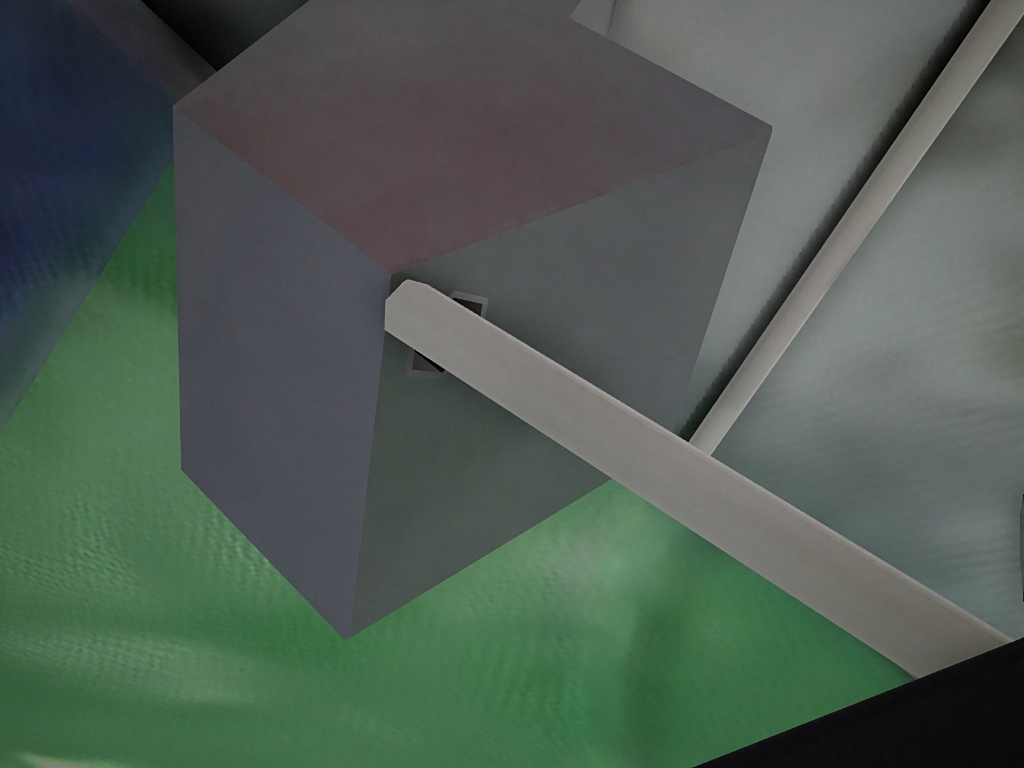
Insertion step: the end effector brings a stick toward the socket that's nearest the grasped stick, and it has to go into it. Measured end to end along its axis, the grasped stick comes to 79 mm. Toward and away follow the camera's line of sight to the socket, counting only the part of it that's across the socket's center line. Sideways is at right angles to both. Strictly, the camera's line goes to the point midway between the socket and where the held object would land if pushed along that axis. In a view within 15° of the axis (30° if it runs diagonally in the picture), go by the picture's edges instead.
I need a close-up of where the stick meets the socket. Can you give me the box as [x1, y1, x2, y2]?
[130, 0, 740, 610]
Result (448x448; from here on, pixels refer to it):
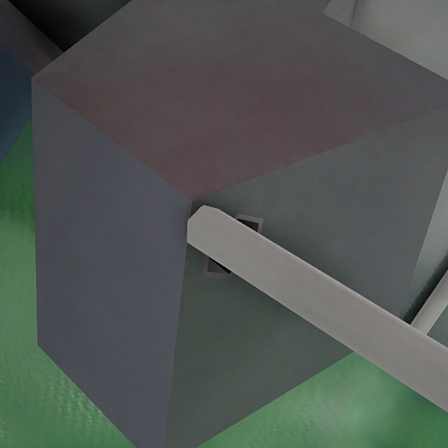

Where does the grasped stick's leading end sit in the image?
(199, 223)

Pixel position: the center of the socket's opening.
(233, 246)

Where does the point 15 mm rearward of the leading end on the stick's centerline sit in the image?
(325, 302)

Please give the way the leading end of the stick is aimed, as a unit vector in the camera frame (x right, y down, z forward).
[-0.72, -0.46, 0.51]

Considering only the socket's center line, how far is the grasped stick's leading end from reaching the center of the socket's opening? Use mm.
2 mm

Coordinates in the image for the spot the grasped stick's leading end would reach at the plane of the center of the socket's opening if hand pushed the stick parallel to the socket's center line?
(188, 214)

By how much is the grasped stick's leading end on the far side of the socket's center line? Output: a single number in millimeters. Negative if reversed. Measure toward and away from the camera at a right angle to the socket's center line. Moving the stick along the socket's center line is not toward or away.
-9

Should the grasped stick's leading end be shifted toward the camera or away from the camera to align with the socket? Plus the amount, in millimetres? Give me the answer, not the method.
away, 9 mm

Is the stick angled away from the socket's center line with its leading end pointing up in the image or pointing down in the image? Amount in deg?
down, 5 deg

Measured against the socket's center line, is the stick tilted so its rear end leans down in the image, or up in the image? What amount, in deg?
up, 5 deg
